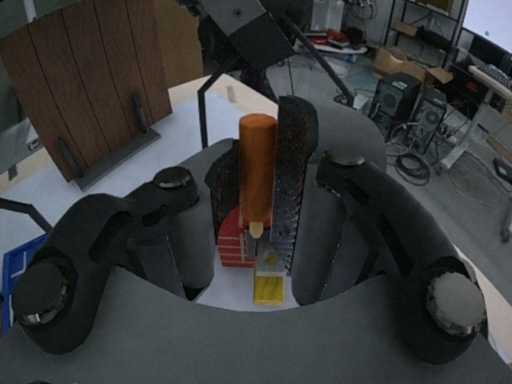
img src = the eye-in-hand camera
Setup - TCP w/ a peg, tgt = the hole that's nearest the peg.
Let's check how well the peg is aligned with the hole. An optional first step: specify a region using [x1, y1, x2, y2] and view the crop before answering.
[190, 180, 300, 290]
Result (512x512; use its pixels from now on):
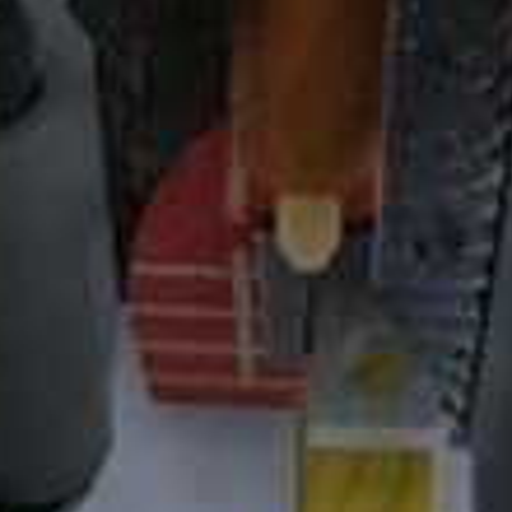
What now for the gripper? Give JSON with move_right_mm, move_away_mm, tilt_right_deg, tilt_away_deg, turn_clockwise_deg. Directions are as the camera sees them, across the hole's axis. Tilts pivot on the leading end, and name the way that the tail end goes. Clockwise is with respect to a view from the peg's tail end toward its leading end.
{"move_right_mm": 8.8, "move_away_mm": 2.1, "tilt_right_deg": 1, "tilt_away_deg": -11, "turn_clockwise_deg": 0}
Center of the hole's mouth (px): [376, 362]
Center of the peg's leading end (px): [307, 260]
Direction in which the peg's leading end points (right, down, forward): [-0.01, 0.78, 0.62]
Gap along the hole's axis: 28.0 mm
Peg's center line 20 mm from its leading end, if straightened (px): [310, 148]
